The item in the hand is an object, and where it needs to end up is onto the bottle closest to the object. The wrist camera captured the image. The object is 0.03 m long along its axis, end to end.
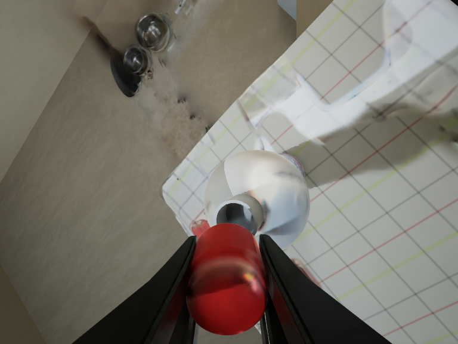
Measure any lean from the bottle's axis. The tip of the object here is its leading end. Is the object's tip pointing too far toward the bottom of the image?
No
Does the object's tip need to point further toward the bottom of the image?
Yes
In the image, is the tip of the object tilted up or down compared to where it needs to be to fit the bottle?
up
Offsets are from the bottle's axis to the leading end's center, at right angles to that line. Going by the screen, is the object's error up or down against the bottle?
The error is down on the screen.
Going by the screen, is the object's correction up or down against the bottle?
The correction is up on the screen.
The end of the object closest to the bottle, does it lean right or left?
It leans left.
